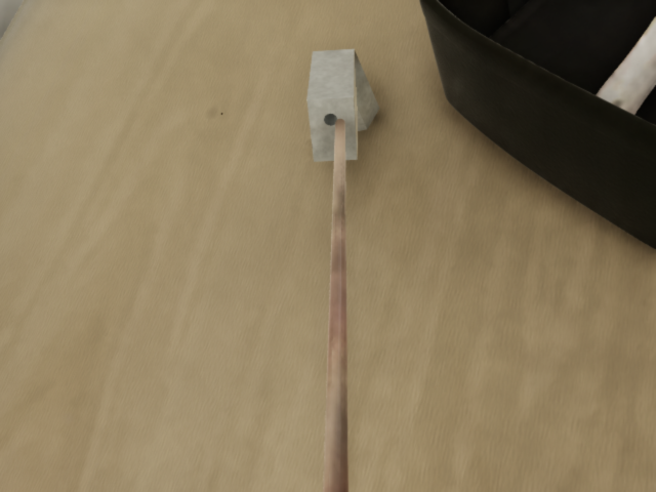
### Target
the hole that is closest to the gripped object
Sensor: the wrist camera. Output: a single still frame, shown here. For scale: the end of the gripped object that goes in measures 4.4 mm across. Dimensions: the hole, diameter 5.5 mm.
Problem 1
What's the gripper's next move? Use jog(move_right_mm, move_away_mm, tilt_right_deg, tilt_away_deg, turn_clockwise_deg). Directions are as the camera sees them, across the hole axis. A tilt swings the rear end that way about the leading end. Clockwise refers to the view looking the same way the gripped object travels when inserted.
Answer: jog(-3.9, -0.4, -1, -8, 0)

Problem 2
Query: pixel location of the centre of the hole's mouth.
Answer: (330, 119)

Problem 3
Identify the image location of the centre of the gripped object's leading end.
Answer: (340, 121)

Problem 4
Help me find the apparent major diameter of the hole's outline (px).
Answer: 14 px

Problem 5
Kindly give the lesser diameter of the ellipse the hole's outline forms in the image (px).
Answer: 12 px

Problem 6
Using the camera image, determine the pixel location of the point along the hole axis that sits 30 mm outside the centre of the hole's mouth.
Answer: (328, 160)

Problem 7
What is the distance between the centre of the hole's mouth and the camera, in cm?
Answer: 26.1 cm

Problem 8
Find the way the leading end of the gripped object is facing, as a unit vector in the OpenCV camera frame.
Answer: [0.02, -0.74, 0.67]

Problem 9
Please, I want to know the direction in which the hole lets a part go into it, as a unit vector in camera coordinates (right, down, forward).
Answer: [0.03, -0.65, 0.76]

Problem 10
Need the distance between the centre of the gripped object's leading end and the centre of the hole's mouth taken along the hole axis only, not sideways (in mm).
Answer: 1 mm

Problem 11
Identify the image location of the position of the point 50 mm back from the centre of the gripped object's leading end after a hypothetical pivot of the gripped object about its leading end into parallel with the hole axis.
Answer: (337, 195)
